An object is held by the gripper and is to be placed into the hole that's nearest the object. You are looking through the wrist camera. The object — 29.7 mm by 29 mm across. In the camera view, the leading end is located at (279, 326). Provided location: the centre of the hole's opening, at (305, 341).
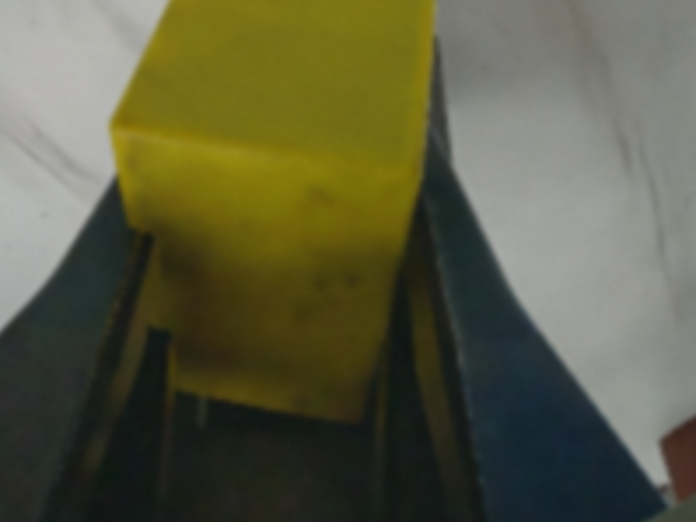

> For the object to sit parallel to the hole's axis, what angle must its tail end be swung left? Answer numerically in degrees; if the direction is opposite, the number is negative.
-1
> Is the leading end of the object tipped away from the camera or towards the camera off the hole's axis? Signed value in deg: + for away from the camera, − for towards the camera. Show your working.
If it were straight, the object would be seen about 22° from end-on
It's seen about 29° from end-on
Its tail end leans 29 - 22 = 7° away from the camera, so its leading end points towards the camera
Answer: -7
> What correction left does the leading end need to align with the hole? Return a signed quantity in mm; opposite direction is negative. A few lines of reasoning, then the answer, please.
Leading end at (279, 326), hole at (305, 341)
Gap along the axis ≈ 6.9 mm
Pushed straight in, it lands at (278, 342)
Its miss has a component of 27.0 px left
Scale that way ≈ 6.16 px/mm
Offset = 27.0 / 6.16 = 4.4 mm
Answer: -4.4
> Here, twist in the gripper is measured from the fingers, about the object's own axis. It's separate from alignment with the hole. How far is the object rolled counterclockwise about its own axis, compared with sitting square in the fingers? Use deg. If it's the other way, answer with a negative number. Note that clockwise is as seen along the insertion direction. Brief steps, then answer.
Across its leading end, its midline runs from (186, 309) to (374, 342)
Square in the fingers, that would run from (184, 321) to (374, 329)
So it's rolled about 9° clockwise
Answer: -9
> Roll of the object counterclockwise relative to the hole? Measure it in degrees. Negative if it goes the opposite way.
-9
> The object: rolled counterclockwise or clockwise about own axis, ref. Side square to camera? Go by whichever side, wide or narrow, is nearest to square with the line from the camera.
Clockwise
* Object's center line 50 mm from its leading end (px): (287, 101)
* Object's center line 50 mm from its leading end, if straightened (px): (289, 147)
